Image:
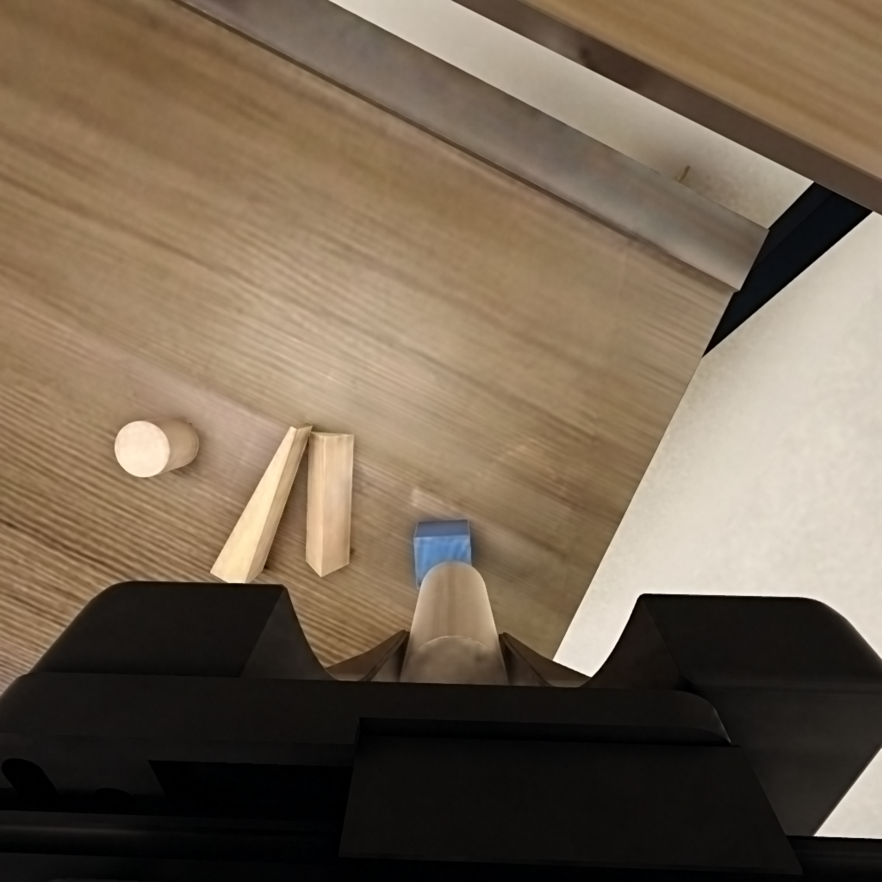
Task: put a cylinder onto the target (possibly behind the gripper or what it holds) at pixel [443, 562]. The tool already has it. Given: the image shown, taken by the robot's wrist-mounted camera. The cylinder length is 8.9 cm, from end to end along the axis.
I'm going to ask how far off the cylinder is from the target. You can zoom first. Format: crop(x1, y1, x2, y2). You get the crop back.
crop(290, 420, 650, 780)
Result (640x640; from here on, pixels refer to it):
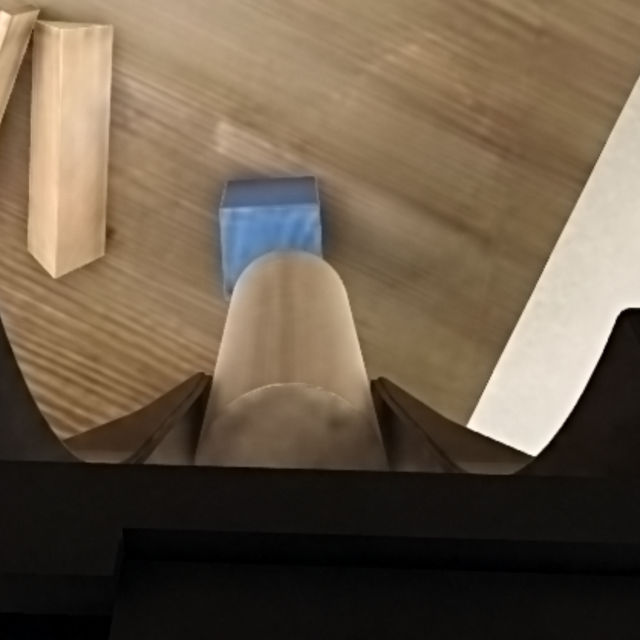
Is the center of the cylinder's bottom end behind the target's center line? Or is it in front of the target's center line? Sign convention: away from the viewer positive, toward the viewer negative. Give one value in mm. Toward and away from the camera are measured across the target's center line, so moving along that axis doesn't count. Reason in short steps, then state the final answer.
Leading end at [289, 307], target at [271, 253]
Gap along the axis ≈ 36.7 mm
Pushed straight on, it lands at [288, 254]
Its miss has a component of 0.9 px away from the viewer
Scale that way ≈ 3.33 px/mm
Offset = 0.9 / 3.33 = 0.3 mm
Answer: 0.3
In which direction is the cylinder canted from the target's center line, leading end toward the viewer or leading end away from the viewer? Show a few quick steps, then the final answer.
If it were straight, the cylinder would be seen about 23° from end-on
It's seen about 16° from end-on
Its rear end leans 23 - 16 = 7° toward the viewer, so its leading end points away from the viewer
Answer: Away
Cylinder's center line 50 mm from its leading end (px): [290, 383]
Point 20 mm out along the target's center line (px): [270, 279]
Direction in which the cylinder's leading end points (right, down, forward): [0.02, 0.02, 1.00]
